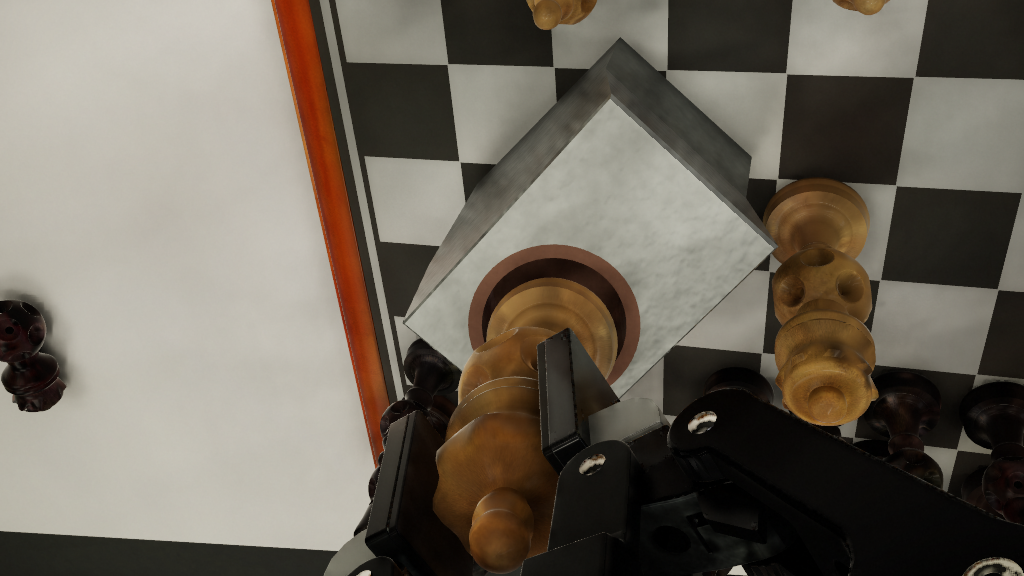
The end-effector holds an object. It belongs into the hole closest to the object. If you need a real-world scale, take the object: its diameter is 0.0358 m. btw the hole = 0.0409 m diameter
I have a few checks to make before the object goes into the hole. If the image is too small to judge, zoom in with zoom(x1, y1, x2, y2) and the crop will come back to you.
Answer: zoom(310, 96, 790, 576)
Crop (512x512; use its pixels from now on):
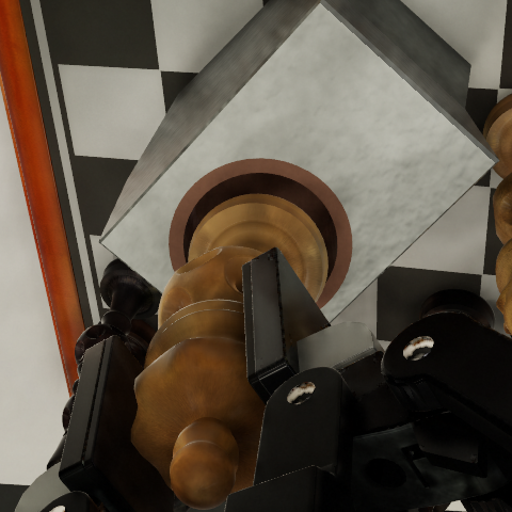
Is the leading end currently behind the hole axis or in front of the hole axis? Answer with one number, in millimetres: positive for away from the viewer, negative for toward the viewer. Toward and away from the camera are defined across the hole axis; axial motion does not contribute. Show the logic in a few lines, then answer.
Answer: Leading end at (258, 260), hole at (260, 246)
Gap along the axis ≈ 9.5 mm
Pushed straight in, it lands at (259, 246)
Its miss has a component of 0.7 px away from the viewer
Scale that way ≈ 3.49 px/mm
Offset = 0.7 / 3.49 = 0.2 mm
=> 0.2
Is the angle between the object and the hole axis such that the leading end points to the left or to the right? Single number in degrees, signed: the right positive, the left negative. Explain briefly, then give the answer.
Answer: Leading end at (258, 260)
50 mm back along its center line: (233, 319)
If it were straight, that would be at (252, 351)
The difference has a component of 21.7 px to the left
At about 4.75 px/mm, that's 21.7 / 4.75 = 4.6 mm
Its back end leans asin(4.6 / 50) = 5° that way, so its leading end points to the right
=> 5
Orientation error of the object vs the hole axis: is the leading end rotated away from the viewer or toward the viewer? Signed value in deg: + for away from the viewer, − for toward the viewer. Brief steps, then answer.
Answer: If it were straight, the object would be seen about 23° from end-on
It's seen about 16° from end-on
Its back end leans 23 - 16 = 7° toward the viewer, so its leading end points away from the viewer
=> 7
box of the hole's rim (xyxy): [183, 173, 337, 315]
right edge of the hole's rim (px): (337, 251)
